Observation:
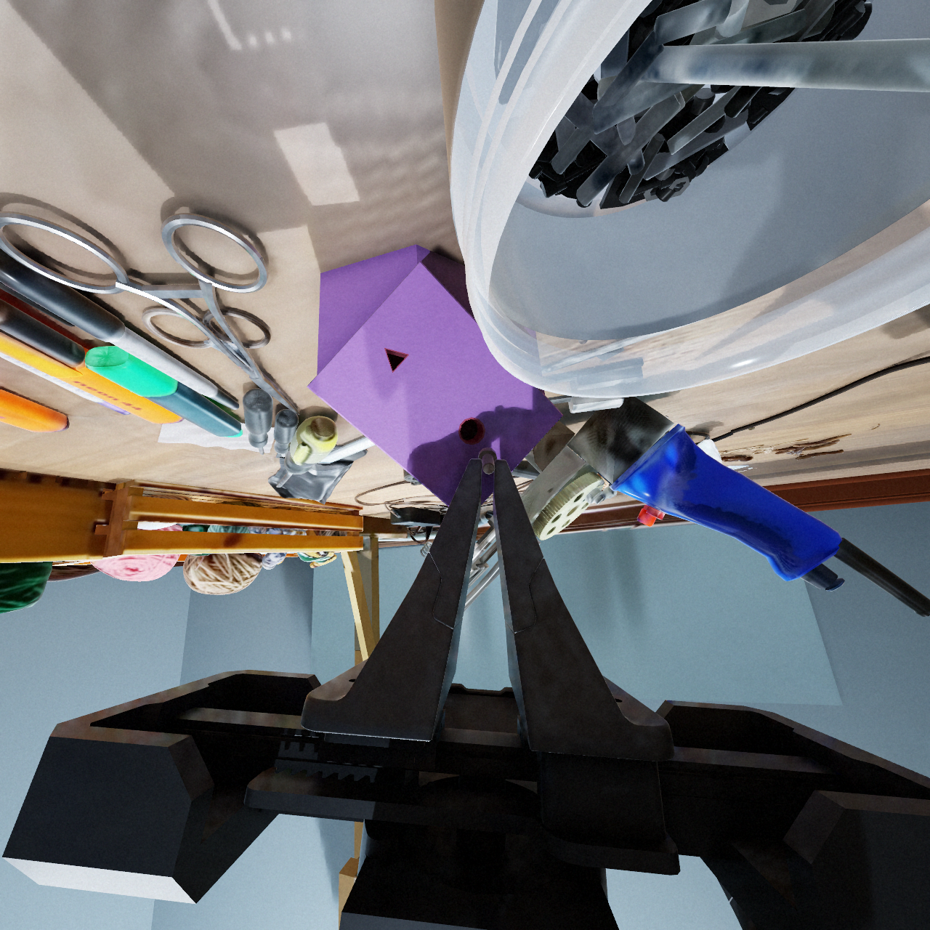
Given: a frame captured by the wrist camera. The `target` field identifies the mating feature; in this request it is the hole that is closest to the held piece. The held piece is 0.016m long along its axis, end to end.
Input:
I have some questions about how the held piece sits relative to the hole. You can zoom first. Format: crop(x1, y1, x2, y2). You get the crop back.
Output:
crop(430, 410, 530, 510)
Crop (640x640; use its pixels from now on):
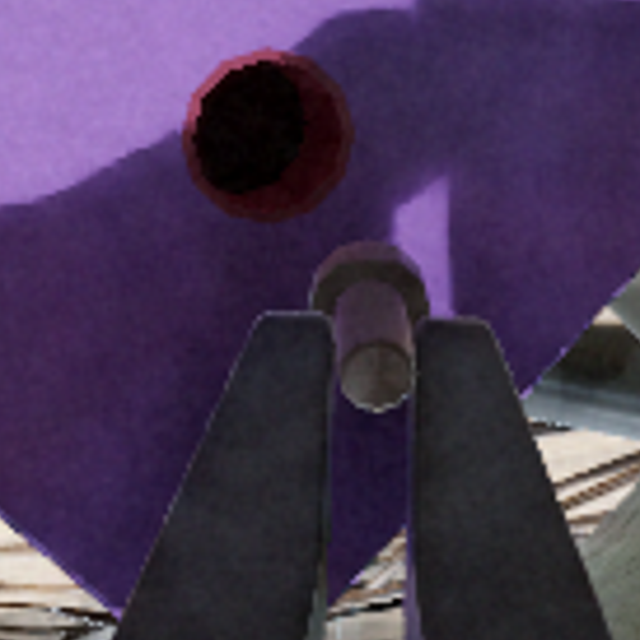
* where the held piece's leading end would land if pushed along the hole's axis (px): (324, 267)
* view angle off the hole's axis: 13 deg

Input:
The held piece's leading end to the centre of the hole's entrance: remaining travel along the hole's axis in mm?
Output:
Can't tell exactly when looking along the axis: roughly 5 to 19 mm. A look from the side would help.
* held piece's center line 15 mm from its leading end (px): (376, 368)
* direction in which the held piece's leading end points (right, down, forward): [0.03, -0.28, 0.96]

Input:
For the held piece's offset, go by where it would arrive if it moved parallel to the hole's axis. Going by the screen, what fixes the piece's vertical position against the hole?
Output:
Bring it higher
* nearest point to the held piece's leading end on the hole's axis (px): (308, 152)
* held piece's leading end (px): (368, 293)
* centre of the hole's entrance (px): (268, 136)

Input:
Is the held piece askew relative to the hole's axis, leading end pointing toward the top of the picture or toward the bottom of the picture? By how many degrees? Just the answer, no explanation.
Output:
up, 6 deg

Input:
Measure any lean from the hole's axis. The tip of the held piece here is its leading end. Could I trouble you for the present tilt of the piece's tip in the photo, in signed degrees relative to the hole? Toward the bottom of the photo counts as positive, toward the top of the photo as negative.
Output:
-6°
